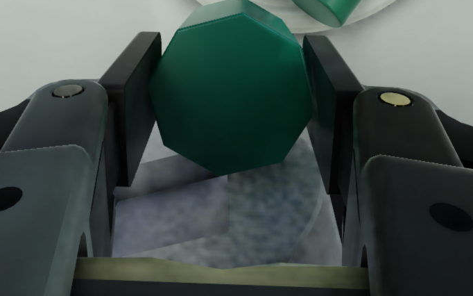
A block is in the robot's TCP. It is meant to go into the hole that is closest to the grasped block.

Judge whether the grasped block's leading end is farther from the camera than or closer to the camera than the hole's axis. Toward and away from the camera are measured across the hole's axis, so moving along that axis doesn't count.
farther
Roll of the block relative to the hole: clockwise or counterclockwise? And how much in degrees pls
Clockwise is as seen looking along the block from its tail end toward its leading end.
clockwise, 2.3°
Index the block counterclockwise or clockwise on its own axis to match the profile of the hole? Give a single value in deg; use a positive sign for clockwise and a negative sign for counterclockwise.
-2.3
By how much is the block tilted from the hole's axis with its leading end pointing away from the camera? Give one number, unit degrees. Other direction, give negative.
0.8
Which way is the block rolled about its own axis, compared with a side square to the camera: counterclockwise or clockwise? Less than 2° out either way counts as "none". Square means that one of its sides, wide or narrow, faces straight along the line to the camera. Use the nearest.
clockwise
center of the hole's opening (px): [155, 195]
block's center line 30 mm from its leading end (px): [222, 36]
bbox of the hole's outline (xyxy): [50, 142, 228, 273]
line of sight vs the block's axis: 65.2°
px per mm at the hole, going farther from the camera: 1.9
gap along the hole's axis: 0.0060 m
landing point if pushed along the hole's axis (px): [253, 152]
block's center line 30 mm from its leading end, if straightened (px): [222, 35]
